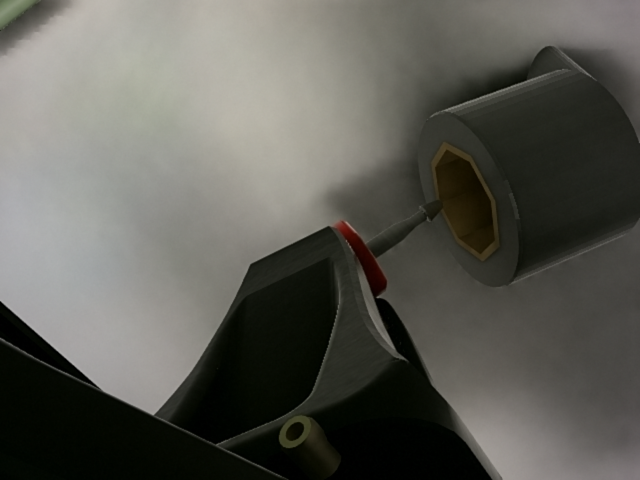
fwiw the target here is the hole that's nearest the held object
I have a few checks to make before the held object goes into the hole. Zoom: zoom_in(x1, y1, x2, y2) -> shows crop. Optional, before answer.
zoom_in(280, 100, 530, 350)
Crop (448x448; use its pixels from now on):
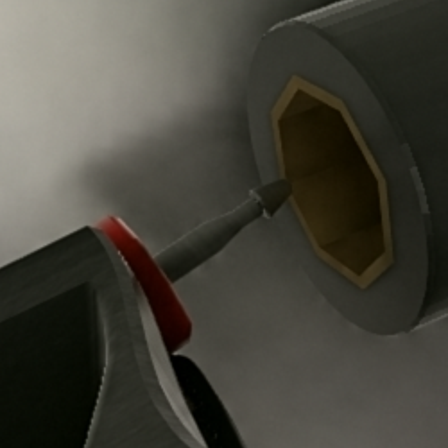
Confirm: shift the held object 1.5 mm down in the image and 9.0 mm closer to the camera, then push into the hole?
Not yet. Swing the held object's rear end 13° up in the image and 10° closer to the camera, pivoting on its leading end. Then make that move, and slide it straight in.
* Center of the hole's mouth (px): (328, 183)
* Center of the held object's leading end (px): (289, 184)
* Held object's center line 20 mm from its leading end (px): (152, 277)
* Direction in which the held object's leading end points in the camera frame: [0.83, -0.56, 0.07]
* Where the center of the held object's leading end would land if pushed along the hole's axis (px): (293, 182)
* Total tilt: 16°
